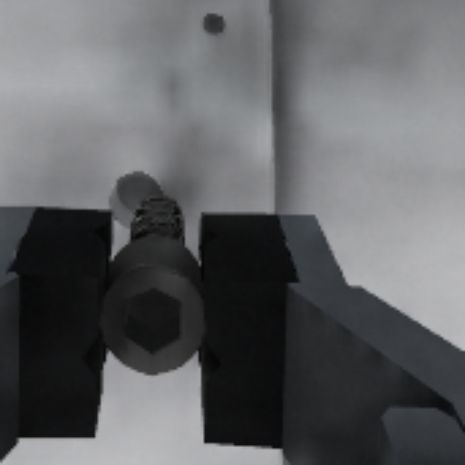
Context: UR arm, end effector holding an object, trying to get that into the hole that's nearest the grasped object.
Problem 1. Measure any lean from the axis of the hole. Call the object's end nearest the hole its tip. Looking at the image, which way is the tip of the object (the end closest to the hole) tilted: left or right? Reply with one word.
left

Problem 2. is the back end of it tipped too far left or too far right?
right

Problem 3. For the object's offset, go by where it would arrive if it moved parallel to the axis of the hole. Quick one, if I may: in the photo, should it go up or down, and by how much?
Up, 2.1 mm

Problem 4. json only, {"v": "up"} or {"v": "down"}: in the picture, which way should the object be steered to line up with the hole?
{"v": "up"}

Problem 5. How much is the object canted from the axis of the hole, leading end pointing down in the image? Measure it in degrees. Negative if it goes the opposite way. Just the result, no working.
-7

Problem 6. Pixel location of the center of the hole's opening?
(136, 200)

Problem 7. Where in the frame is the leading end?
(158, 219)

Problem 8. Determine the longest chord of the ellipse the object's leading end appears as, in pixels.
52

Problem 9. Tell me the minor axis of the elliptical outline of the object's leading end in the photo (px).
50

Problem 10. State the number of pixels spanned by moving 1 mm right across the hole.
6.0

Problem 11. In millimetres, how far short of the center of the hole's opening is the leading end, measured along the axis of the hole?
Unclear from nearly end-on: probably 1 to 13 mm. A look from the side would settle it.

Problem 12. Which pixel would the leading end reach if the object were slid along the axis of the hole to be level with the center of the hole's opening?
(159, 213)
